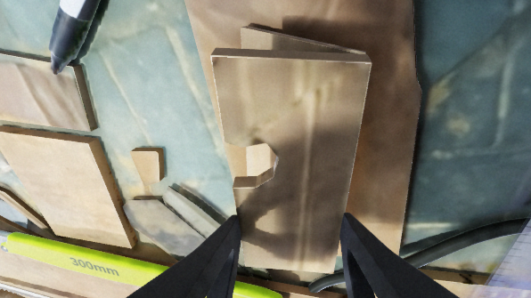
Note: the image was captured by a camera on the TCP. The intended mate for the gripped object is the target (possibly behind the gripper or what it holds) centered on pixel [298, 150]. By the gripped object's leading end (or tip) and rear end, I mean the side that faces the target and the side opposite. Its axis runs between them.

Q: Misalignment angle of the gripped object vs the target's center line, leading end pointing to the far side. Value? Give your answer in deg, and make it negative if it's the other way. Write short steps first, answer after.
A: If it were straight, the gripped object would be seen about 38° from end-on
It's seen about 41° from end-on
Its rear end leans 41 - 38 = 3° to the far side, so its leading end points to the near side
=> -3

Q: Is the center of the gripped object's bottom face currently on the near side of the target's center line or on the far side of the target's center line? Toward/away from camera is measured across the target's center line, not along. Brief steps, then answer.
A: Leading end at (290, 185), target at (298, 150)
Gap along the axis ≈ 20.3 mm
Pushed straight on, it lands at (298, 161)
Its miss has a component of 9.9 px to the far side
Scale that way ≈ 1.78 px/mm
Offset = 9.9 / 1.78 = 5.6 mm
=> far side

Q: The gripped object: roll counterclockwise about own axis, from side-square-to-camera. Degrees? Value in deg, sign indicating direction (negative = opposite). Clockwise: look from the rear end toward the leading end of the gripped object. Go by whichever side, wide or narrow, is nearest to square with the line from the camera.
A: 0

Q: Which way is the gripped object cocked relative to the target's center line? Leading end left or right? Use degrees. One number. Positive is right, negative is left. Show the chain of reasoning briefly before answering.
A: Leading end at (290, 185)
10 mm back along its center line: (290, 202)
If it were straight, that would be at (285, 200)
The difference has a component of 5.1 px right
At about 2.57 px/mm, that's 5.1 / 2.57 = 2.0 mm
Its rear end leans asin(2.0 / 10) = 12° that way, so its leading end points left
=> -12
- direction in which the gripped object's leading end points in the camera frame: [0.03, -0.58, 0.81]
